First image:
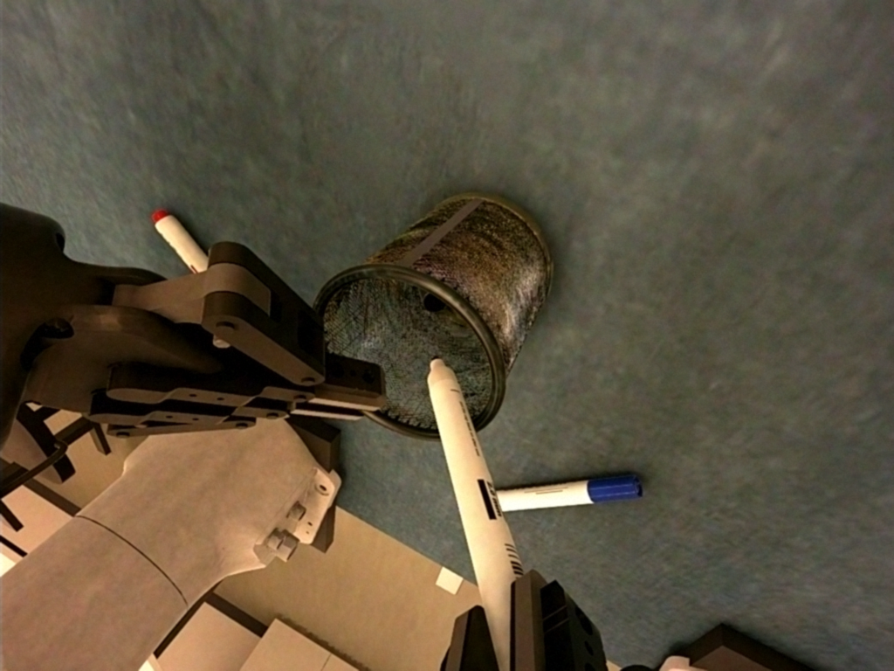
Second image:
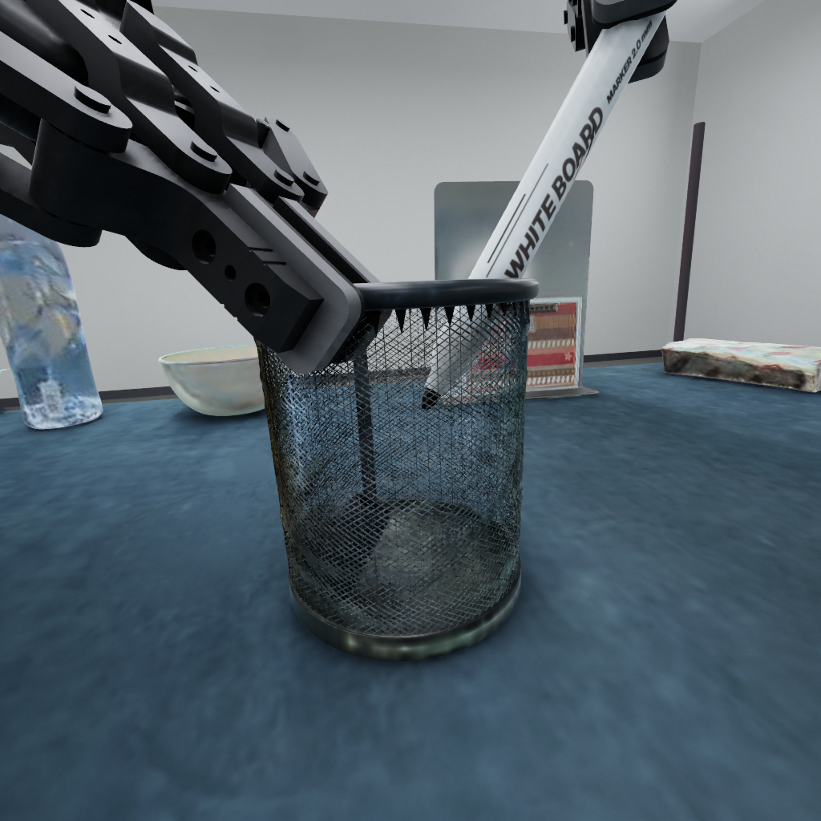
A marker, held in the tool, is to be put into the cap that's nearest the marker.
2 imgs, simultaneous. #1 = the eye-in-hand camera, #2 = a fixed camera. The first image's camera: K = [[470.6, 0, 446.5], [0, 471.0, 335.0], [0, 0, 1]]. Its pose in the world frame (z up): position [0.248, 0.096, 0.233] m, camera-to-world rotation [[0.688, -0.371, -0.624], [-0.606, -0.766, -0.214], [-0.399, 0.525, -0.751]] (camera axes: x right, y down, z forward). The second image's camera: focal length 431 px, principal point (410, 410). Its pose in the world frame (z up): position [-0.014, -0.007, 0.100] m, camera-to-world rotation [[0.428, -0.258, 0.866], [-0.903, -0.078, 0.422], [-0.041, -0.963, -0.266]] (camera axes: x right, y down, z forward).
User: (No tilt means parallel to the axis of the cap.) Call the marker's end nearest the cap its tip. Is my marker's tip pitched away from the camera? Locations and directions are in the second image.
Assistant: No.
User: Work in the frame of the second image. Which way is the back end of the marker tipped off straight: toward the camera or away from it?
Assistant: The back end is tipped away from the camera.
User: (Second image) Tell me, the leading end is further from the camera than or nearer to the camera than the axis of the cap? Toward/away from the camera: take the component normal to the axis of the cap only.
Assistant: nearer
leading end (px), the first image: (435, 357)
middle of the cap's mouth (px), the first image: (435, 301)
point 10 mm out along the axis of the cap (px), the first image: (438, 311)
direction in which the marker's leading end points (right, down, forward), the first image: [-0.19, -0.54, 0.82]
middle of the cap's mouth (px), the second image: (372, 504)
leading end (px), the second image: (424, 409)
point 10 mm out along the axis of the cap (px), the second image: (387, 476)
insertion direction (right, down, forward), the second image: [-0.47, 0.88, 0.01]
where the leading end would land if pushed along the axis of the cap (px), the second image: (367, 513)
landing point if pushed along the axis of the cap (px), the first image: (425, 320)
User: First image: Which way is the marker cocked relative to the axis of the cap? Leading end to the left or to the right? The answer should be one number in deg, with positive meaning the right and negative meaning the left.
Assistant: -1
